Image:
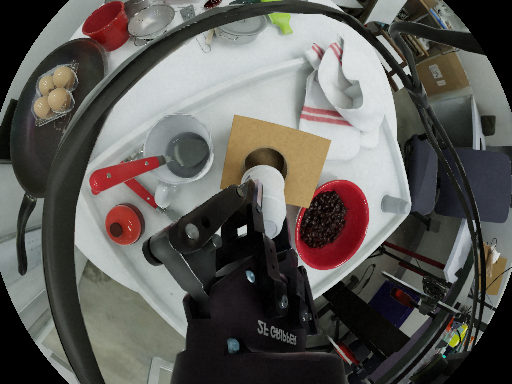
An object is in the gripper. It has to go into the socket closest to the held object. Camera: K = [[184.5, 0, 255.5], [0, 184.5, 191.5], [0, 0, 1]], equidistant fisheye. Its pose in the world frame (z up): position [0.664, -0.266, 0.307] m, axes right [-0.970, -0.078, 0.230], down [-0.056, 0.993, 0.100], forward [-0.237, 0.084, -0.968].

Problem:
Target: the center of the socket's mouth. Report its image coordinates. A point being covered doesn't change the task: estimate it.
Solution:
(265, 169)
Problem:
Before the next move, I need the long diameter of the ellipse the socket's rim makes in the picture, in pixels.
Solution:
45 px
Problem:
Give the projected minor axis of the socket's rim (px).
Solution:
43 px
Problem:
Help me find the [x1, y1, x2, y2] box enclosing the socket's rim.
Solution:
[242, 147, 287, 190]
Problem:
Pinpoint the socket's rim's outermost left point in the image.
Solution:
(242, 171)
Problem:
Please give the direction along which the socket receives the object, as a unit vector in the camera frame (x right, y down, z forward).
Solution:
[0.02, -0.38, 0.93]
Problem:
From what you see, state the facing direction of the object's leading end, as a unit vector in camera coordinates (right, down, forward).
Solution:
[0.01, -0.51, 0.86]
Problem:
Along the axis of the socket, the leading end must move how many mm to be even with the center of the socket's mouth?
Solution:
Hard to tell from this far: about 0 to 14 mm. A closer look would help.
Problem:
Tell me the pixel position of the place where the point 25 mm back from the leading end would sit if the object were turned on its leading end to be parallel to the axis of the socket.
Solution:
(263, 193)
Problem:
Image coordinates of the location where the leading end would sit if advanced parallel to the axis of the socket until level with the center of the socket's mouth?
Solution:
(262, 182)
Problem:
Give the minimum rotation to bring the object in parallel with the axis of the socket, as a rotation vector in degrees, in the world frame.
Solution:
[8, 1, -2]
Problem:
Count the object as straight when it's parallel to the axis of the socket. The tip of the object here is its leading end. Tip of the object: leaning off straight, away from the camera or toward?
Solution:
Toward
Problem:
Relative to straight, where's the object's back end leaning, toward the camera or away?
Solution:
It's leaning away from the camera.
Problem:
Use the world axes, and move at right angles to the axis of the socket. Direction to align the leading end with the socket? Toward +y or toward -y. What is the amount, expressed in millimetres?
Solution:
-y, 13.9 mm
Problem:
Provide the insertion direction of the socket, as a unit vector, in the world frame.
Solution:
[-0.22, -0.30, -0.93]
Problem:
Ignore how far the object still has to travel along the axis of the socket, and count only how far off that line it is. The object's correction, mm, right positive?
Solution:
3.6 mm
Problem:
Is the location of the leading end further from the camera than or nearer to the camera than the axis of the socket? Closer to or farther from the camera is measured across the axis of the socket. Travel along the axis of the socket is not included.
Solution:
Further
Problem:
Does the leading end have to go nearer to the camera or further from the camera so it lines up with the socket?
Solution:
Nearer
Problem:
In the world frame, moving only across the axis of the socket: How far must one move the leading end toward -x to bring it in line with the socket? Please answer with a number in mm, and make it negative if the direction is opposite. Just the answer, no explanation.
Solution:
0.5
